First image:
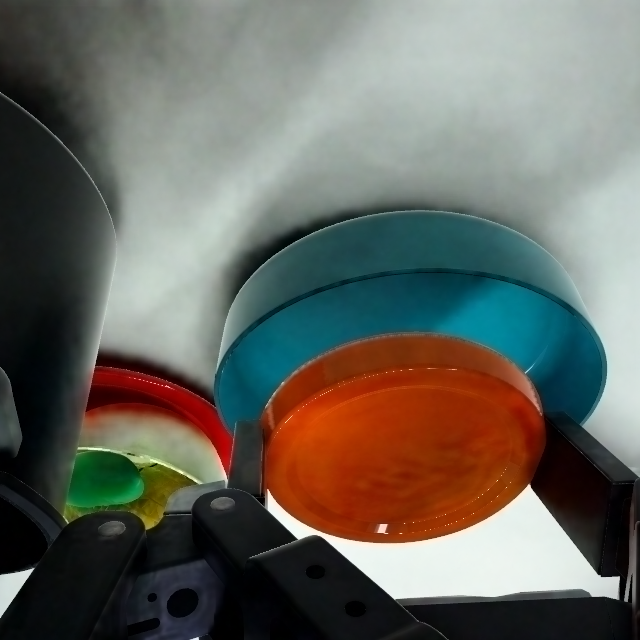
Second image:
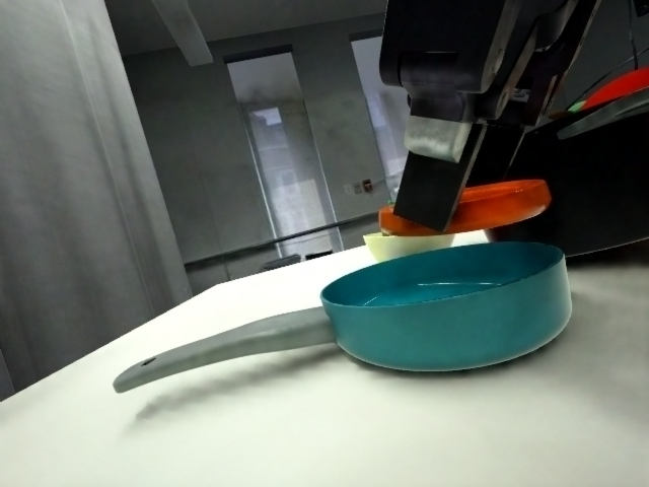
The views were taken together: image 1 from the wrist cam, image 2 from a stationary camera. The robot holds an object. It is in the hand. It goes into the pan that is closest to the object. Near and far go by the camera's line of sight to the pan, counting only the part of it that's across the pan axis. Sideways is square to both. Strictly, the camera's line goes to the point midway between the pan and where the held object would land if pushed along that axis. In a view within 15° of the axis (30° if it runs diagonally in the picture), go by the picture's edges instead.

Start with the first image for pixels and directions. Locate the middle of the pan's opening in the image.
(405, 404)
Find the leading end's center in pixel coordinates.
(396, 431)
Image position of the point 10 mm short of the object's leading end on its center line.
(402, 464)
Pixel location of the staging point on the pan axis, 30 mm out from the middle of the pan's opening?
(413, 496)
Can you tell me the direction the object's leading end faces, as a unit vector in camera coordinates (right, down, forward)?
[-0.07, -0.66, 0.75]
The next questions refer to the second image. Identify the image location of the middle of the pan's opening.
(423, 268)
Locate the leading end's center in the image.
(455, 218)
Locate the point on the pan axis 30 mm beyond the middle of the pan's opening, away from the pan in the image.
(410, 213)
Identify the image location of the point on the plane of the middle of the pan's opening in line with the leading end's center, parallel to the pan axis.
(465, 261)
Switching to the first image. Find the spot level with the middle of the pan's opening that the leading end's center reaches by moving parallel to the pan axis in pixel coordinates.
(390, 363)
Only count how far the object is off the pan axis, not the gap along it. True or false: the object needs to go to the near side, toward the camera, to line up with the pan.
False
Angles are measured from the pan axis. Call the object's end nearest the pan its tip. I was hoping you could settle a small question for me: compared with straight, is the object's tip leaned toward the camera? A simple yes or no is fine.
No
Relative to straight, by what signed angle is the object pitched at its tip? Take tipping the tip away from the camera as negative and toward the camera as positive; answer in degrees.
-5.8°
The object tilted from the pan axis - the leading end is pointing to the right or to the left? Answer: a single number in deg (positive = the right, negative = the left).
-5.4
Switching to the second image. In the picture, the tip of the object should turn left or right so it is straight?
right
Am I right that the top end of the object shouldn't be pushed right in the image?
Yes
